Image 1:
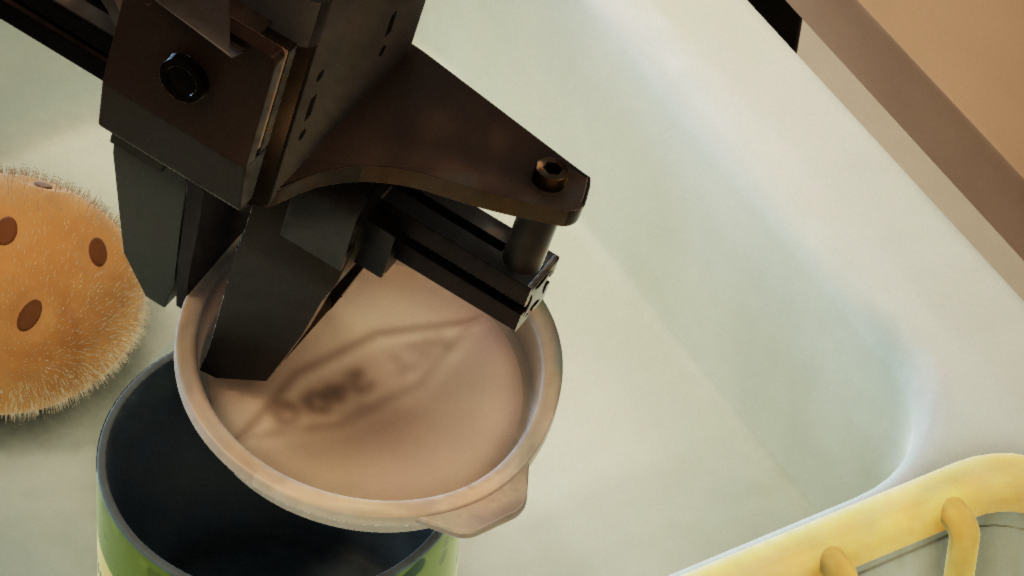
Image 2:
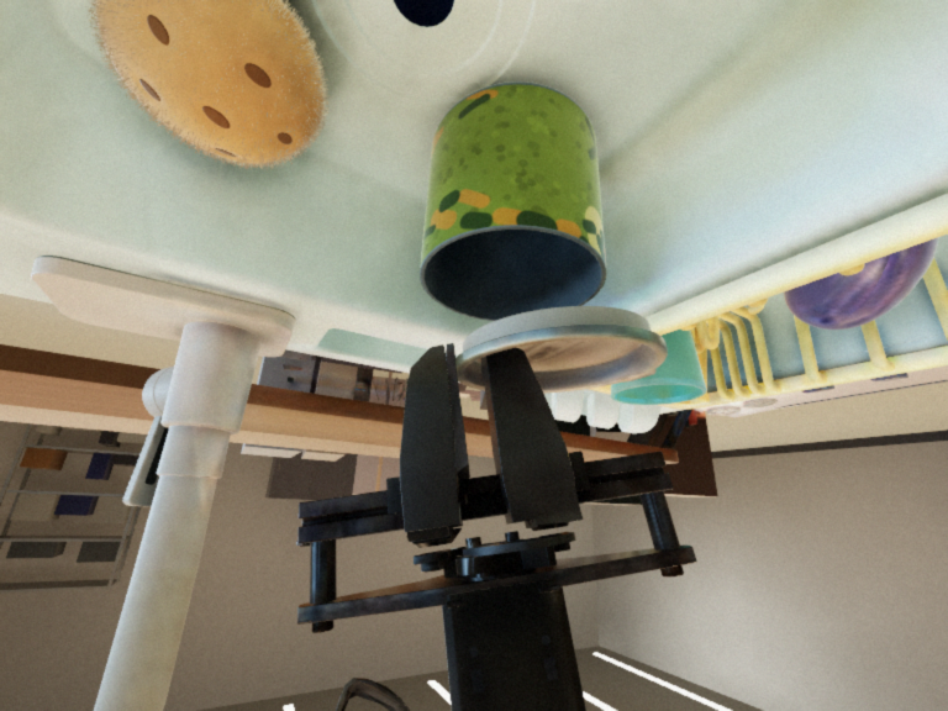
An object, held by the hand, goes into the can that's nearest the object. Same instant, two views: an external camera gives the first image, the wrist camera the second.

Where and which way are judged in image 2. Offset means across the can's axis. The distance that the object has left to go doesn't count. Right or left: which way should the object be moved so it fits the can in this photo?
left
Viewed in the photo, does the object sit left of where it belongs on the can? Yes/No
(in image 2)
No
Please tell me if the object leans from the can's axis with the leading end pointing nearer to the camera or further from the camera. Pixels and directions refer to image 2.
nearer
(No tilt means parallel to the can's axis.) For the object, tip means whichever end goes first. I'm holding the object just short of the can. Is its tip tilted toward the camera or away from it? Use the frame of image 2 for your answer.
Toward the camera.
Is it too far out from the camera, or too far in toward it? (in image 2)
Too far in toward the camera, 1.1 mm.
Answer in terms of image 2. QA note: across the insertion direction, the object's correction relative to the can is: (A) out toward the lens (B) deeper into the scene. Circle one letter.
B
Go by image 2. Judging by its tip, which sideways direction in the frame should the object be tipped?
Right
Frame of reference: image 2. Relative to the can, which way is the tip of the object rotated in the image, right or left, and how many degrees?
Left, 5 degrees
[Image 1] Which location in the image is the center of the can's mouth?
[281, 459]
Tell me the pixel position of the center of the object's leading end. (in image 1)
[365, 390]
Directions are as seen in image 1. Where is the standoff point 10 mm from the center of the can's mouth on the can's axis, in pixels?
[283, 420]
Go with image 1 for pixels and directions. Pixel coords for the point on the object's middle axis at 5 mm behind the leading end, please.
[367, 372]
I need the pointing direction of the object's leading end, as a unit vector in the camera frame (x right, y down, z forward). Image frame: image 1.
[-0.12, 0.63, 0.76]
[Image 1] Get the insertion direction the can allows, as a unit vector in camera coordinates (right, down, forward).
[-0.07, 0.70, 0.72]
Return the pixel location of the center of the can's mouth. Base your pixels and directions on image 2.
[511, 284]
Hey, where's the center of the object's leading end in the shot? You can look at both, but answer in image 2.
[554, 343]
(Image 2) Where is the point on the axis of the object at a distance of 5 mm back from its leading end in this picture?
[555, 358]
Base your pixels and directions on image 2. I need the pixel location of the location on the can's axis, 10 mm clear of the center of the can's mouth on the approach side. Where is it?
[511, 310]
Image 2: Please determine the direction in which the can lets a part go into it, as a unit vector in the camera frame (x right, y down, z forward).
[0.04, -0.94, 0.34]
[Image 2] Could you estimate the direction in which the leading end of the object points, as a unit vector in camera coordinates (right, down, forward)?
[-0.05, -0.95, 0.30]
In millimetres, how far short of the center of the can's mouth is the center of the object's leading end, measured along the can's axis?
22.7 mm
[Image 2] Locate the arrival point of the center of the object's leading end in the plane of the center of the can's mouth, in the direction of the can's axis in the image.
[552, 281]
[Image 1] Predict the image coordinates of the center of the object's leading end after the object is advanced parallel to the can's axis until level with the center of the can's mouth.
[359, 480]
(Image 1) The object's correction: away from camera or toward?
Away from the camera.
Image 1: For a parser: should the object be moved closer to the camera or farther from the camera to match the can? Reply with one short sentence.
It should be moved farther from the camera.
